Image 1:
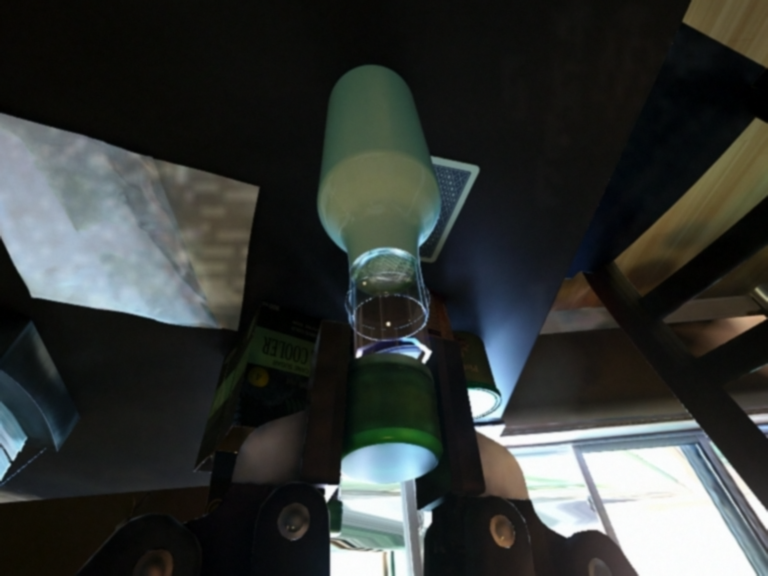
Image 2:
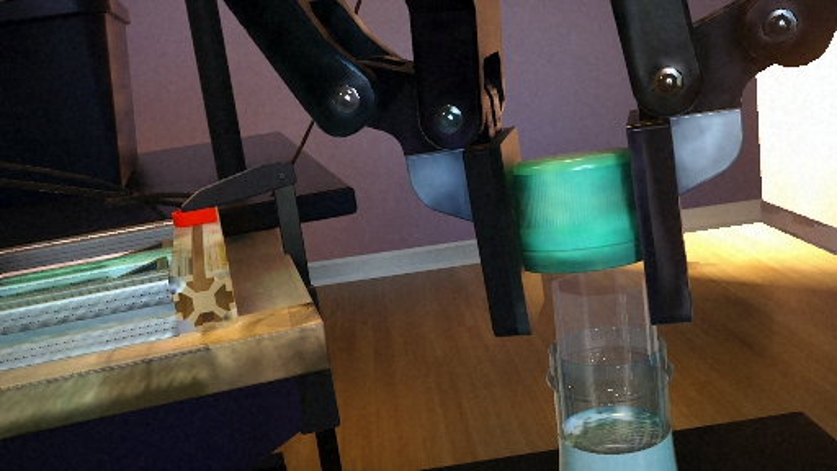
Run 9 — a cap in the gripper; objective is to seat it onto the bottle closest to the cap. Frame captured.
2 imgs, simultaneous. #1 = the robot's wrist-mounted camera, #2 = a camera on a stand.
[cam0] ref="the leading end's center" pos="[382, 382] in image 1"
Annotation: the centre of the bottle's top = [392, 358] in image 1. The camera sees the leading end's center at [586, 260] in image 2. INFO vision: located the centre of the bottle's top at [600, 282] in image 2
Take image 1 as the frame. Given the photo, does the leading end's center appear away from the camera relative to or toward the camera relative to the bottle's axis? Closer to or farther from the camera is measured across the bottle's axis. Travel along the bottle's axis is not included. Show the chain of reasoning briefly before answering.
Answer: Image 1: leading end at [382, 382], bottle at [392, 358]
Image 2: leading end at [586, 260], bottle at [600, 282]
Let g be the gap along the axis, d the offset away from image 1's camera, and s the offset to the right in image 1
s ≈ -2.9 mm
In image 1 it looks 5.9 mm out along the axis: 0.86 g + 0.51 d + 0.01 s = 5.9
In image 2 it looks 4.5 mm out along the axis: 0.96 g - 0.28 d + 0.07 s = 4.5
Solving: g = 5.6 mm, d = 2.3 mm
Answer: Away

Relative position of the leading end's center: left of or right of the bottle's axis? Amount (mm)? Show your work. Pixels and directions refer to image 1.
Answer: Leading end at [382, 382], bottle at [392, 358]
Gap along the axis ≈ 5.5 mm
Pushed straight on, it lands at [381, 363]
Its miss has a component of 11.0 px left
Scale that way ≈ 3.75 px/mm
Offset = 11.0 / 3.75 = 2.9 mm
Answer: Left, 2.9 mm

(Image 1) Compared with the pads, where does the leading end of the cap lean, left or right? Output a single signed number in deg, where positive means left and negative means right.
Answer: 1

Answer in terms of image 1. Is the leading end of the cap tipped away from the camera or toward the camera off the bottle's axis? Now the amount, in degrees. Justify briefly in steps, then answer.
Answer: If it were straight, the cap would be seen about 63° from end-on
It's seen about 56° from end-on
Its back end leans 63 - 56 = 7° toward the camera, so its leading end points away from the camera
Answer: Away, 7 degrees
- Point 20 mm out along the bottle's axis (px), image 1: [399, 435]
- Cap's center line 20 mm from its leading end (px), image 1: [387, 461]
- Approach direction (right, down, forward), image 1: [-0.06, -0.74, 0.67]
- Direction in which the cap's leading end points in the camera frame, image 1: [-0.05, -0.66, 0.74]
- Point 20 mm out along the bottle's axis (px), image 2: [591, 183]
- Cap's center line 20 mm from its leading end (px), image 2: [574, 158]
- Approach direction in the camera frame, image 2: [0.13, 0.97, 0.22]
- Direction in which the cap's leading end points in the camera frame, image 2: [0.14, 0.98, 0.12]
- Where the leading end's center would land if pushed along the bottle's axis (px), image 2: [589, 287]
